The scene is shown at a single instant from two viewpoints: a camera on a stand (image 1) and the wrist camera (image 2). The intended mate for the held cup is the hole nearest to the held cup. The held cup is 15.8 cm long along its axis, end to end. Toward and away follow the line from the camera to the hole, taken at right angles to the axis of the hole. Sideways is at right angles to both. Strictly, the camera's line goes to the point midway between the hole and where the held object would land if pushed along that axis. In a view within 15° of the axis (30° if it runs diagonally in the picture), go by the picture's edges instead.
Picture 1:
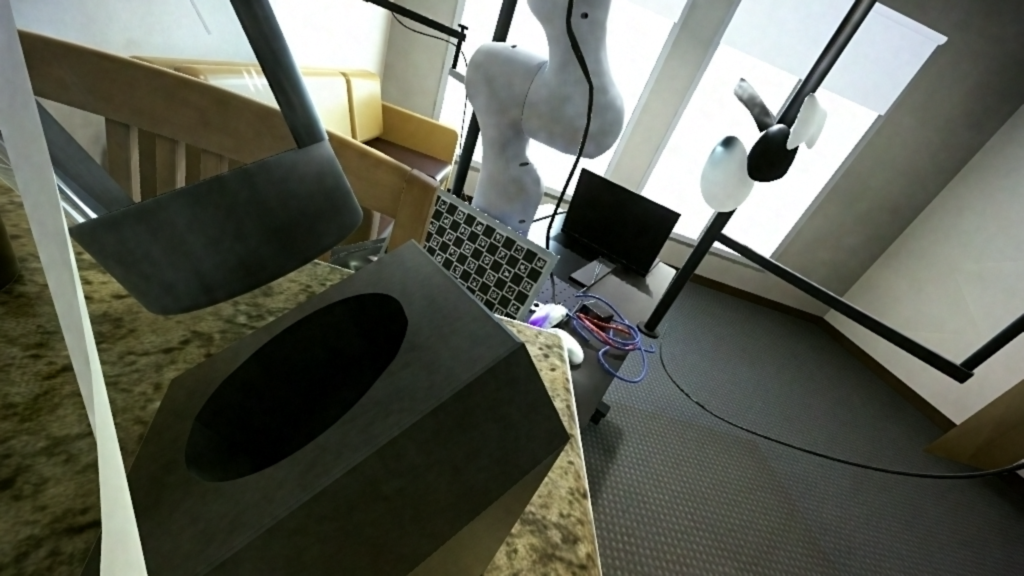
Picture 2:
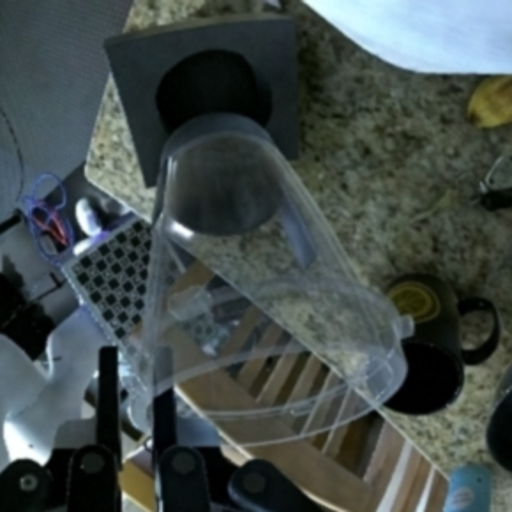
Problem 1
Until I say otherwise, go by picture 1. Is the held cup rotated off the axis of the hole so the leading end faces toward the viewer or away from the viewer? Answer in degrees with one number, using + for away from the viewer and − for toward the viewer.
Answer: -1
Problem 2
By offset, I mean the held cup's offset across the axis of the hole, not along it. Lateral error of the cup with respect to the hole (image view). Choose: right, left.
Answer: Right
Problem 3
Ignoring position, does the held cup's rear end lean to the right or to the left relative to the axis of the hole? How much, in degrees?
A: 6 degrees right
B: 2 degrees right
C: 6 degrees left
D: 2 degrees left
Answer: A
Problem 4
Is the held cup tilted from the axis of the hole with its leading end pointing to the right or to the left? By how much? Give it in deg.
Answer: 6 degrees left
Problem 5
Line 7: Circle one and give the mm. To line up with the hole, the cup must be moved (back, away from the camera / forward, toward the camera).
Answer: Forward, toward the camera, 25.4 mm
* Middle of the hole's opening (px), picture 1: (302, 366)
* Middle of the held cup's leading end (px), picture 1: (269, 257)
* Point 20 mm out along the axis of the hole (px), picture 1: (260, 325)
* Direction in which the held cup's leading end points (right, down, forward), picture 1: [0.28, 0.83, 0.49]
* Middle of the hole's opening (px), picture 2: (216, 104)
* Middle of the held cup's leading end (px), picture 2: (218, 162)
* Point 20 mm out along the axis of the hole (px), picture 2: (223, 114)
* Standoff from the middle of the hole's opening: 29.9 mm
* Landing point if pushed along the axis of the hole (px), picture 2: (208, 143)
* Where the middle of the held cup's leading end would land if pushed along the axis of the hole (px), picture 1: (321, 316)
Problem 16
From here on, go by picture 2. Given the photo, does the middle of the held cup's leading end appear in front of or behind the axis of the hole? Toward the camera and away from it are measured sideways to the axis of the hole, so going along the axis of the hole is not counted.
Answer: Behind
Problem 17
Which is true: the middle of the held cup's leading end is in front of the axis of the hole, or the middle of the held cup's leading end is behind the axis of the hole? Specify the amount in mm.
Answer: 23.6 mm behind
